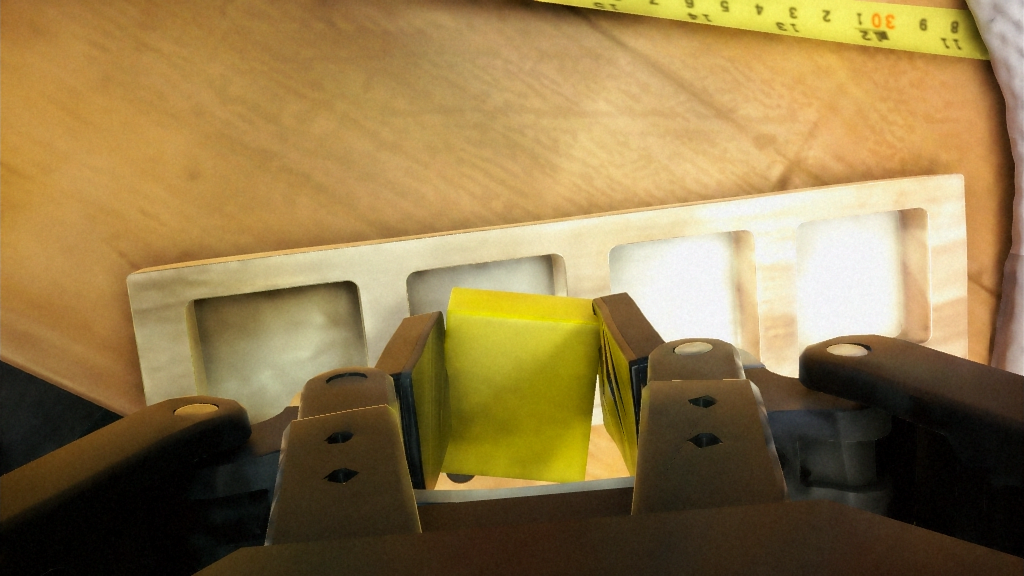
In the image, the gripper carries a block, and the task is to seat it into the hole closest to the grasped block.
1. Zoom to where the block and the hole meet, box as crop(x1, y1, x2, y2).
crop(340, 160, 700, 520)
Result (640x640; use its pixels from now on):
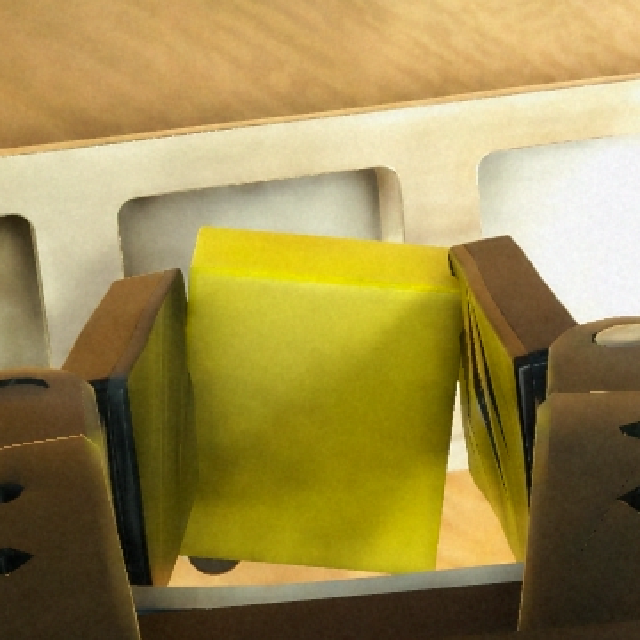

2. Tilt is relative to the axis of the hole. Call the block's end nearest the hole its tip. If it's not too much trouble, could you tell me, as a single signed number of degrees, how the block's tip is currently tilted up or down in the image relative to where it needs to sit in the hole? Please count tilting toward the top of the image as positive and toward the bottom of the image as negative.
+8°

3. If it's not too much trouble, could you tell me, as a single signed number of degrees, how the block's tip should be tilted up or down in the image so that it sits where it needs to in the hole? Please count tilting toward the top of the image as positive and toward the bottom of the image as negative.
-8°

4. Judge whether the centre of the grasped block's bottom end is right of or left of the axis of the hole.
Left

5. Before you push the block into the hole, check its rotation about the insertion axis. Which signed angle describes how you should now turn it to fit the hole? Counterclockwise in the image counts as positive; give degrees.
+11°

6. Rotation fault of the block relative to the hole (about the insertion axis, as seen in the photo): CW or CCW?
CW

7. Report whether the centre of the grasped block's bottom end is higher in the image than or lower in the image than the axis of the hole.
Higher

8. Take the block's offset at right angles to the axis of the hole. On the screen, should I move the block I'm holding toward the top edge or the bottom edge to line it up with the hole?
bottom

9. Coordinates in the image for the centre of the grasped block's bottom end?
(314, 372)

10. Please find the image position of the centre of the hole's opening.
(273, 317)

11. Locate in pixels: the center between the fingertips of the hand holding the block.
(325, 358)

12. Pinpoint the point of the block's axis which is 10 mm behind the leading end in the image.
(315, 408)

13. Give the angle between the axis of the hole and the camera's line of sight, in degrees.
16

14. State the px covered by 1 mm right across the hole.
7.1

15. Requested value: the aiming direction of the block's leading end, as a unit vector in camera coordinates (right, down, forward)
[0.00, -0.28, 0.96]

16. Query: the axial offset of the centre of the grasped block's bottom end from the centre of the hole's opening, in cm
3.95

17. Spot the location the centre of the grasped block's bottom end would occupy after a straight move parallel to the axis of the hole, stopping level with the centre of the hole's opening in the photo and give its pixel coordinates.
(257, 303)

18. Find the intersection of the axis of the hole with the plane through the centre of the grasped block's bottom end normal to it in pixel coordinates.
(334, 388)
